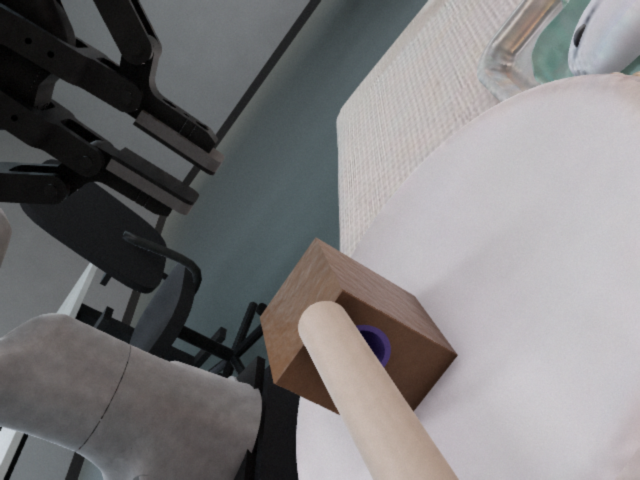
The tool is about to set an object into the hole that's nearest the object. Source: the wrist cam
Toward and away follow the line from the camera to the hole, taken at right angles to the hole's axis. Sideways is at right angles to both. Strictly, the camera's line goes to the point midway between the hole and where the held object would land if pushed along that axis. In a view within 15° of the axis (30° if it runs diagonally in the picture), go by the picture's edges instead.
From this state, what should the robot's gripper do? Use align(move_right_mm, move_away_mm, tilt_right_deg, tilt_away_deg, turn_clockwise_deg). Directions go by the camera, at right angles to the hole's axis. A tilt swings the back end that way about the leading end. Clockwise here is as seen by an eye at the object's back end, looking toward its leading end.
align(7.0, 18.6, -5, -4, 0)

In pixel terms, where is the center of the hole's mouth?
[359, 353]

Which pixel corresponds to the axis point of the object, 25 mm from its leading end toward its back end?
[347, 365]

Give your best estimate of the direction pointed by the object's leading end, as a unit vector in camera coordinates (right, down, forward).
[-0.29, -0.38, 0.88]

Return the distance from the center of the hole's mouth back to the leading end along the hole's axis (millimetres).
3 mm

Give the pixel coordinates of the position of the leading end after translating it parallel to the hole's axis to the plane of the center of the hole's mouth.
[319, 316]

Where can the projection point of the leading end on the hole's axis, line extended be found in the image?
[361, 358]

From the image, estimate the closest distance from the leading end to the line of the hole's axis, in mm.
20 mm
